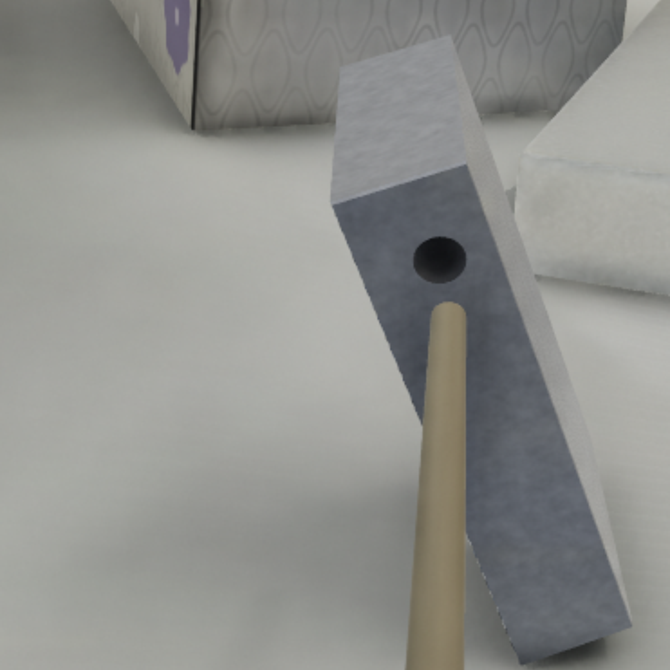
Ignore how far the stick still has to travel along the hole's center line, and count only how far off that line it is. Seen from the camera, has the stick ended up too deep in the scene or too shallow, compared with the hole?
Too deep
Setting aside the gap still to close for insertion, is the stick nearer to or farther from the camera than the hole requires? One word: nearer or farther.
farther
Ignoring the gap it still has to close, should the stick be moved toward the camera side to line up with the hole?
Yes
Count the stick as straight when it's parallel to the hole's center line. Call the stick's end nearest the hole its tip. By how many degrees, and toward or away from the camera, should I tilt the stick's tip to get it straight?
6.6 degrees, away from the camera.
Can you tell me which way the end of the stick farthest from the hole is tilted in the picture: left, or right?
Left
